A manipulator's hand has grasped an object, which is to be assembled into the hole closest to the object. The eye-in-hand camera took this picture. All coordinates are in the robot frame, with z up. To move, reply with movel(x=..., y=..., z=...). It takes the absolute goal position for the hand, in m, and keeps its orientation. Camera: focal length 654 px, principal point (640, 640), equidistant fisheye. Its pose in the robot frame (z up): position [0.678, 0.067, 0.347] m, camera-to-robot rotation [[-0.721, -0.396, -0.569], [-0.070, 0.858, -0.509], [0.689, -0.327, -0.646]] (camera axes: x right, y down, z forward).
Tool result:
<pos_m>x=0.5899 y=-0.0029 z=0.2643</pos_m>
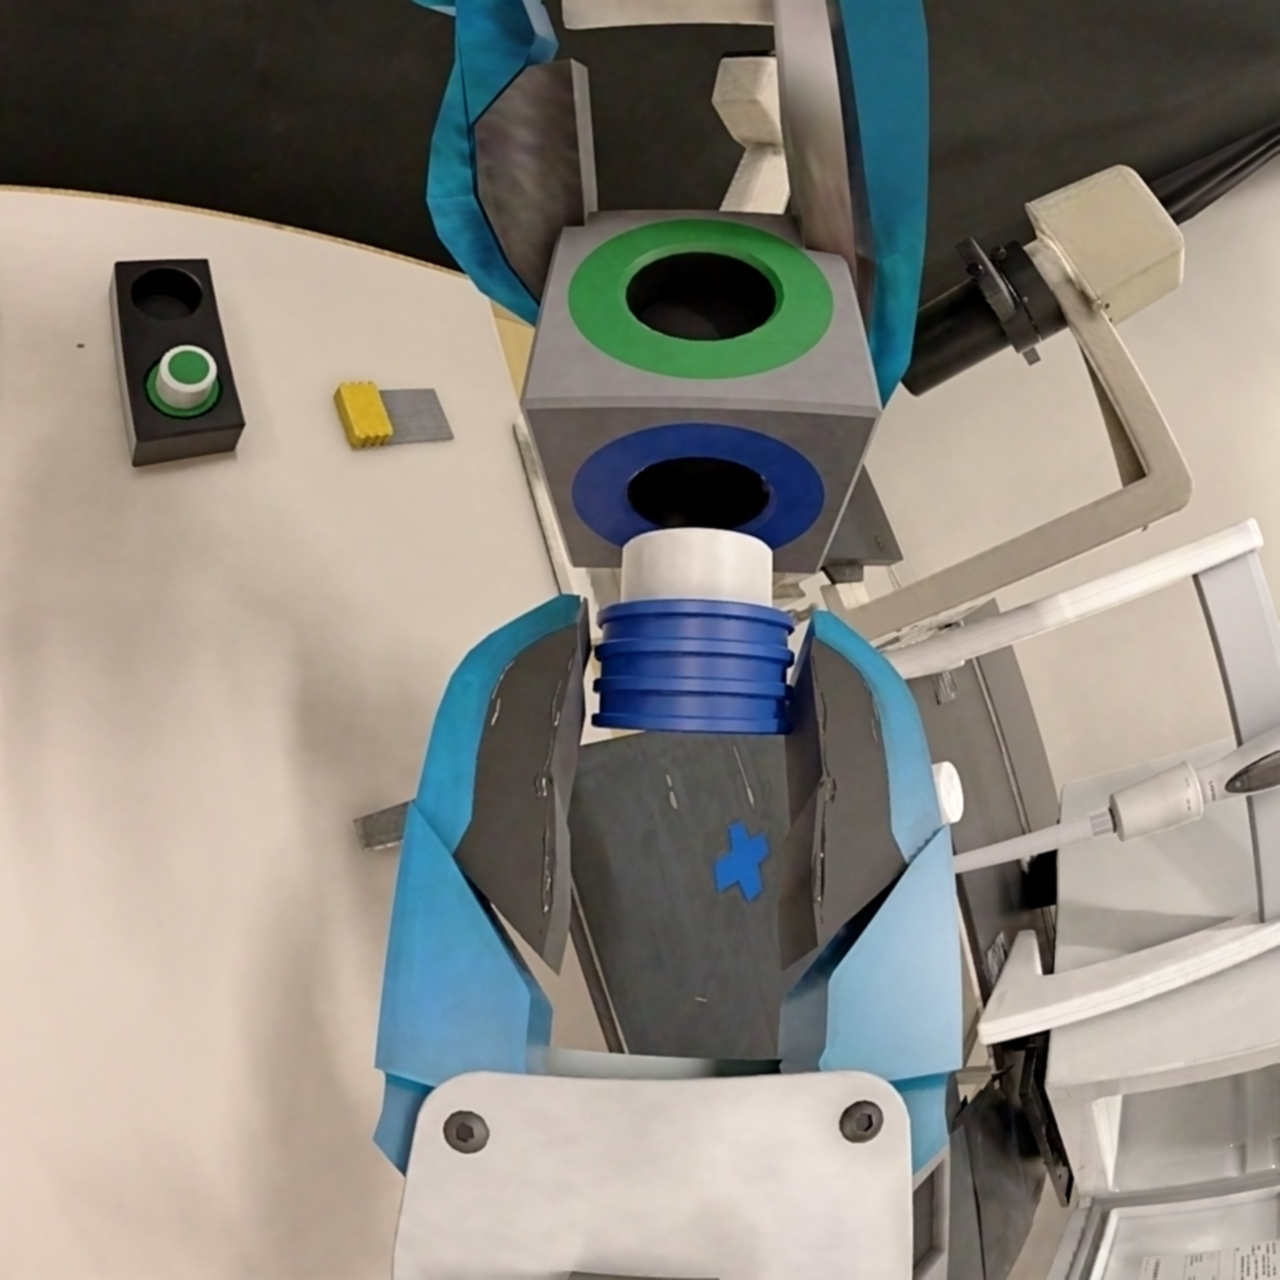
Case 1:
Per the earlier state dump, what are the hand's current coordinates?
x=0.5899 y=-0.0029 z=0.2643

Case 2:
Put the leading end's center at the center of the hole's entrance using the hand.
movel(x=0.5896, y=-0.0168, z=0.2637)
